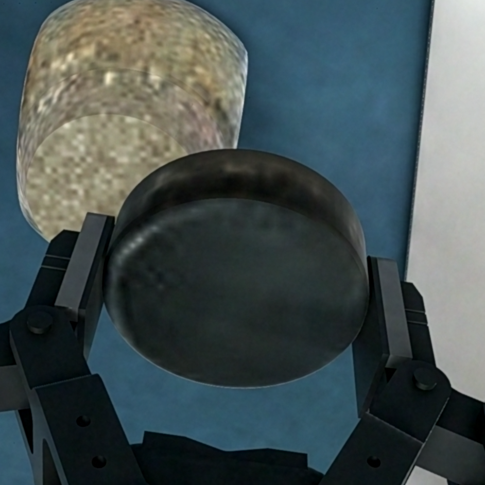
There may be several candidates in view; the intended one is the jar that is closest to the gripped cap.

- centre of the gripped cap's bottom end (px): (238, 253)
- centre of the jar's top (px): (115, 198)
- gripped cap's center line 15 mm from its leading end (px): (234, 293)
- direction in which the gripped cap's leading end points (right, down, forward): [0.06, -0.66, 0.75]
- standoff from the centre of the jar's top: 37 mm
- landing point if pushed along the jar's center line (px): (240, 189)
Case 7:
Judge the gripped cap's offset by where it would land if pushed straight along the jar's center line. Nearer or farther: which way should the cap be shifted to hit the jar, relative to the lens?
Farther
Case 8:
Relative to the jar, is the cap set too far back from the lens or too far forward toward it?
Too far forward toward the lens, 11 mm.
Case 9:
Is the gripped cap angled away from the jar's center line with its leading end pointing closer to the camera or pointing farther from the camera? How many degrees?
closer, 10 degrees
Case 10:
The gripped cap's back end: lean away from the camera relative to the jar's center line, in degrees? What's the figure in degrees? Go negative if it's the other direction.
10
